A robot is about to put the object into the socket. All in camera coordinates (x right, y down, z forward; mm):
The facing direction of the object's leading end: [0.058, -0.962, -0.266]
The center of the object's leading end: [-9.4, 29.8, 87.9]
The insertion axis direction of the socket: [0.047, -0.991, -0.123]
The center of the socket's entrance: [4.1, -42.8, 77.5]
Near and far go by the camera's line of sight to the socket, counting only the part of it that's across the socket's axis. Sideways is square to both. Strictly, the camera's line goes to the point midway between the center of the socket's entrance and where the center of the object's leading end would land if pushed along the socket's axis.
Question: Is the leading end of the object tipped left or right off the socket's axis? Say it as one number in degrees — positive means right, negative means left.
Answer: 0
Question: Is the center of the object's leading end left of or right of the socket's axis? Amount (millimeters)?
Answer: Left, 10.1 mm
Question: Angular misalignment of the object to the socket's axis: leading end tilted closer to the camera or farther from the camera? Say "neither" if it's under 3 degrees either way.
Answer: Closer
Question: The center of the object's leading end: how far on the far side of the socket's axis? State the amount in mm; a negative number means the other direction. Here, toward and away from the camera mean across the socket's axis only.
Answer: 1.7
